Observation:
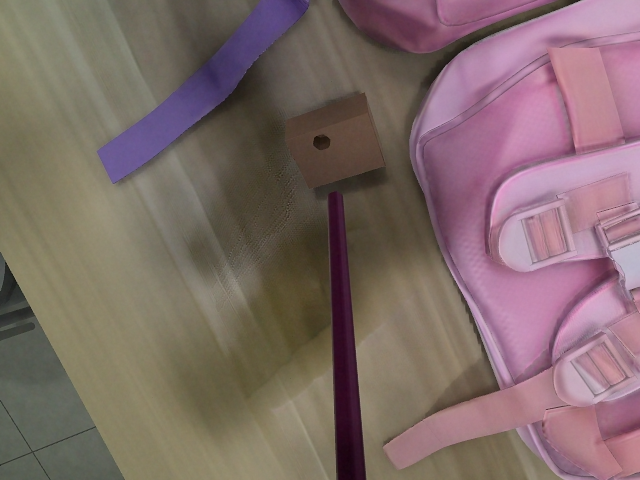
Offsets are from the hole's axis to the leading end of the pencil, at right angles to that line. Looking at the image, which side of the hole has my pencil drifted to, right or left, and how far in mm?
Right, 5.9 mm
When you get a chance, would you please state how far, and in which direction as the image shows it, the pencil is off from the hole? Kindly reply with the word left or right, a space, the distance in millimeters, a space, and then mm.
right 5.9 mm
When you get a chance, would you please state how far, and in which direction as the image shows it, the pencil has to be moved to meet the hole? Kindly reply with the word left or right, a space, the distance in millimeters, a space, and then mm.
left 5.9 mm
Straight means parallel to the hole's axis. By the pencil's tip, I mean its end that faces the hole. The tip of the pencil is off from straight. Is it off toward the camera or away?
away
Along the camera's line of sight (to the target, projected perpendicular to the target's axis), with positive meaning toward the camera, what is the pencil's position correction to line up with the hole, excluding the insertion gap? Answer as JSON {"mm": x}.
{"mm": 3.4}
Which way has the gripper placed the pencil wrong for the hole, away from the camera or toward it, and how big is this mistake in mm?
Away from the camera, 3.4 mm.
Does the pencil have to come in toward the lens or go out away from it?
in
